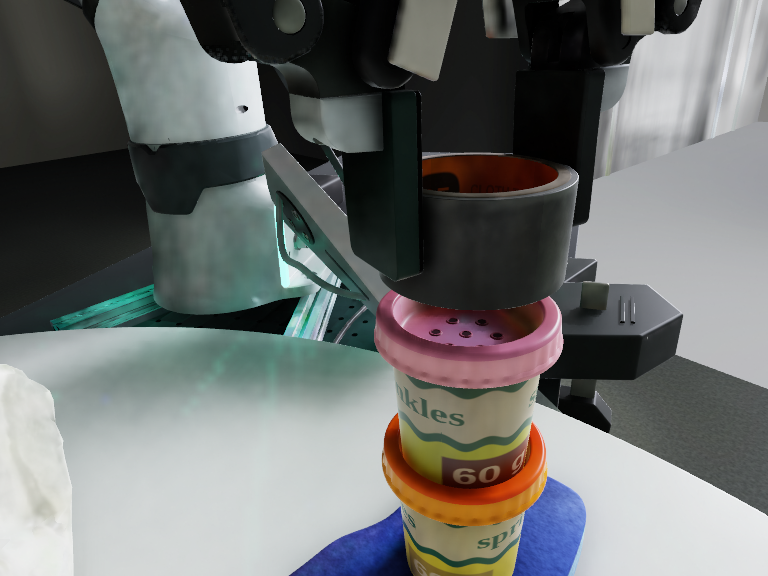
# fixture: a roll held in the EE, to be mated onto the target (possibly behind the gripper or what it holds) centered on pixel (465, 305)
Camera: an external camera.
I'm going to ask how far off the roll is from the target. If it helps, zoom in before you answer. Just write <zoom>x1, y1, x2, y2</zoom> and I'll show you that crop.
<zoom>320, 110, 690, 480</zoom>
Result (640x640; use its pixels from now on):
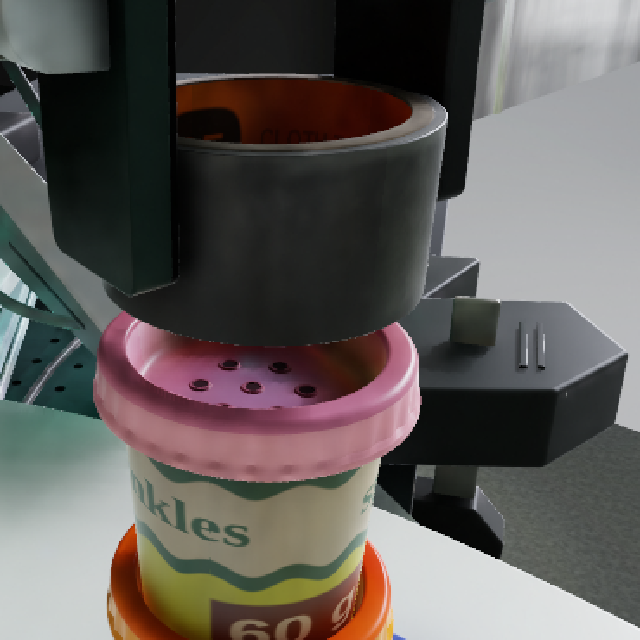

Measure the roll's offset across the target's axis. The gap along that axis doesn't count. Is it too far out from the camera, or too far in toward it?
Too far in toward the camera, 4 mm.

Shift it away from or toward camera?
Away

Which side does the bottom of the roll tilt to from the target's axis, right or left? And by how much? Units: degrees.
1° left
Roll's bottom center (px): (258, 276)
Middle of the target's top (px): (251, 337)
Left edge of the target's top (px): (96, 335)
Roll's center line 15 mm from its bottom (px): (262, 179)
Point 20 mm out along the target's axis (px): (252, 217)
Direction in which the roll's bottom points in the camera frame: [0.04, 0.90, 0.44]
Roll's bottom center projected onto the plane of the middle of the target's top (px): (257, 348)
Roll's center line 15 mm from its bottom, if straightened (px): (259, 178)
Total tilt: 2°
